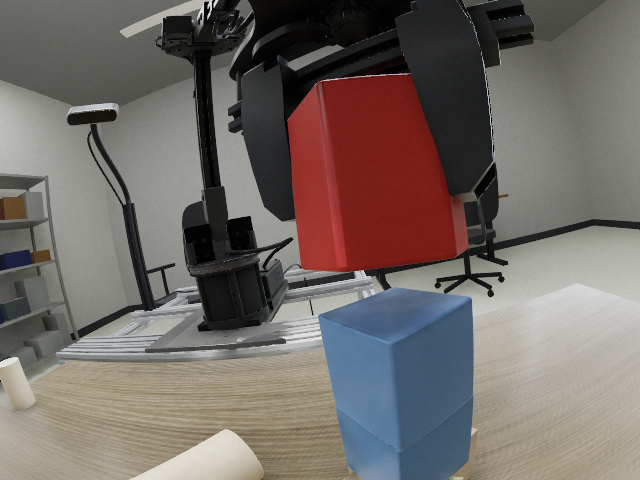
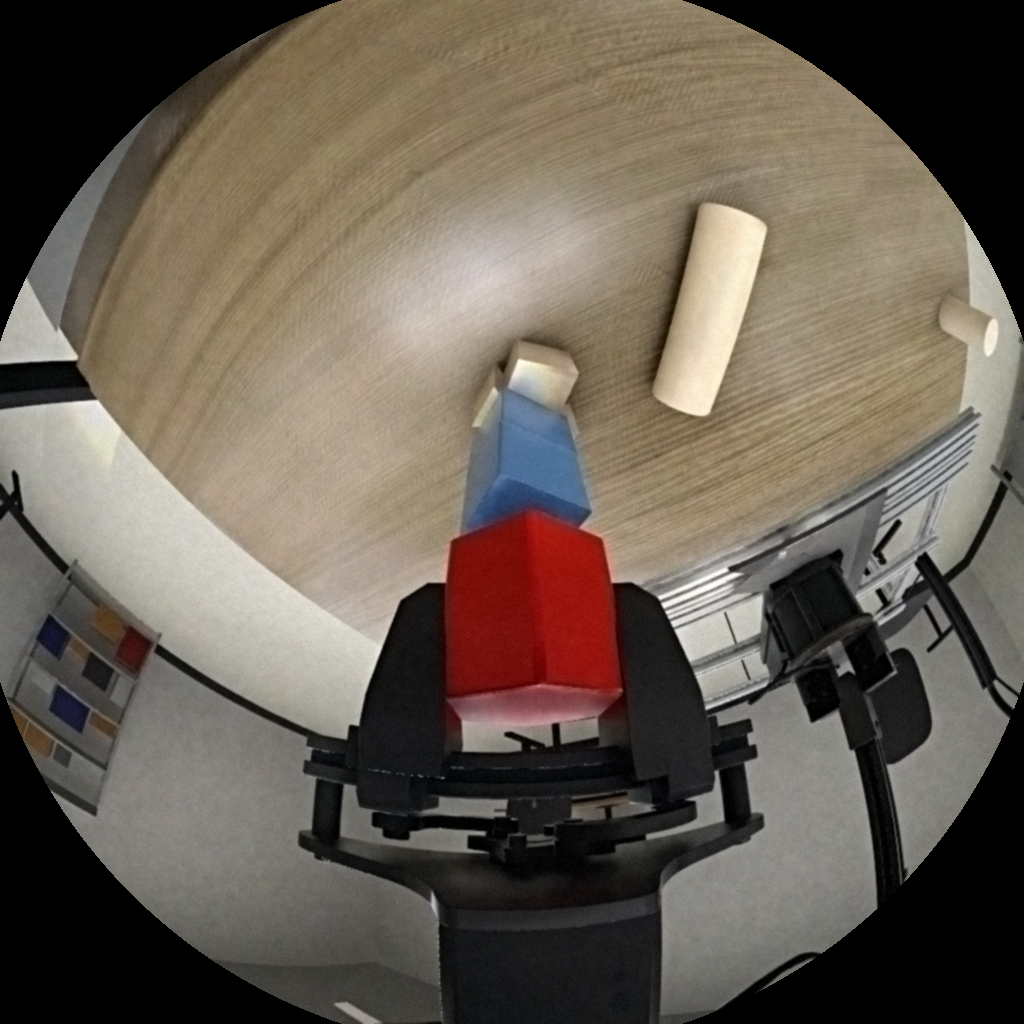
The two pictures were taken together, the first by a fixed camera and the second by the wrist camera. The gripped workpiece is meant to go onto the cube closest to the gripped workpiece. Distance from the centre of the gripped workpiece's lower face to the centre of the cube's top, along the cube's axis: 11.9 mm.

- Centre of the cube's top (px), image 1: (392, 306)
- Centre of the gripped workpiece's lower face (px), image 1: (387, 260)
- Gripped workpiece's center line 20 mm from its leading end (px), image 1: (377, 183)
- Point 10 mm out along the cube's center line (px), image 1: (387, 269)
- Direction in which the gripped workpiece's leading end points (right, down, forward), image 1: [0.12, 0.99, -0.02]
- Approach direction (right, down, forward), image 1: [0.18, 0.98, 0.08]
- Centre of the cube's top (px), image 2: (523, 528)
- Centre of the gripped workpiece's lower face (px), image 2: (526, 563)
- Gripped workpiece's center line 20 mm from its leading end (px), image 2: (529, 630)
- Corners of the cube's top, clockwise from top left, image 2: (498, 472), (594, 512), (542, 572), (456, 544)
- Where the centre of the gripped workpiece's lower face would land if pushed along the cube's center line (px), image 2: (525, 533)
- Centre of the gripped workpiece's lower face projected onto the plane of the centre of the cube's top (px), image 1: (393, 304)
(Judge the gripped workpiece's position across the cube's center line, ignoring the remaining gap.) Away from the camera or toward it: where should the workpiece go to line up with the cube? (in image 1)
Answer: Toward it
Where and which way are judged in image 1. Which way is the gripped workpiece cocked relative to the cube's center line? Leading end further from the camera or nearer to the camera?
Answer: Nearer
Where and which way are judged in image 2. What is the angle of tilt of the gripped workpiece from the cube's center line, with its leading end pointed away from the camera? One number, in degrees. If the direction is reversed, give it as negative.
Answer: -7
